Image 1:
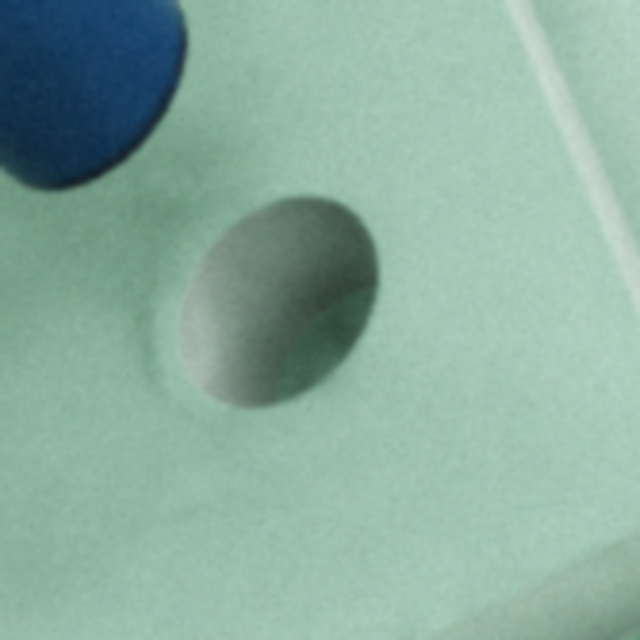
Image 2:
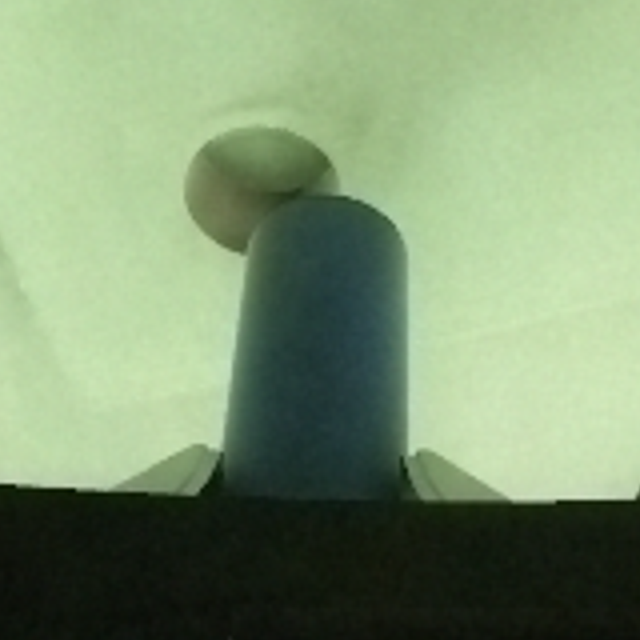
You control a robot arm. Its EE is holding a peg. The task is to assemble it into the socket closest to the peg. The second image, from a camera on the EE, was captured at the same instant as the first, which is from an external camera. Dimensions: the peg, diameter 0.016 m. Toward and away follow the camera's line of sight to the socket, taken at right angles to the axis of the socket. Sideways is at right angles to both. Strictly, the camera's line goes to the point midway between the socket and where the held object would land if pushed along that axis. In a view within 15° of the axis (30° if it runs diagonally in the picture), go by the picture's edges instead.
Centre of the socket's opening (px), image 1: (274, 299)
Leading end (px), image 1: (91, 86)
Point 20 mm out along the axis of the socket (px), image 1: (100, 146)
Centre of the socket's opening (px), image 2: (261, 193)
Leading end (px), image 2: (327, 259)
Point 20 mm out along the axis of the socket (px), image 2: (248, 299)
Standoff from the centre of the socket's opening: 17.2 mm
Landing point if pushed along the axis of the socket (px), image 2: (333, 169)
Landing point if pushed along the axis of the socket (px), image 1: (237, 221)
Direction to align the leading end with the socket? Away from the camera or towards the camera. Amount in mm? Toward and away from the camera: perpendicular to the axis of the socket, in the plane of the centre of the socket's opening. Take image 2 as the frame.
Away, 3.9 mm
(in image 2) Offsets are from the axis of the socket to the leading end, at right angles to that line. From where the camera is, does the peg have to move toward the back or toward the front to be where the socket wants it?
back
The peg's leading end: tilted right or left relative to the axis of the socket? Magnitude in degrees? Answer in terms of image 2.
0°
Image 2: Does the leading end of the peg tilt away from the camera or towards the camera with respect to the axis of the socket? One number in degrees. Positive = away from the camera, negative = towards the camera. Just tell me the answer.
1
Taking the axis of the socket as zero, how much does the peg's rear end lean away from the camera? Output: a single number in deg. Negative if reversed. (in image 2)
-1
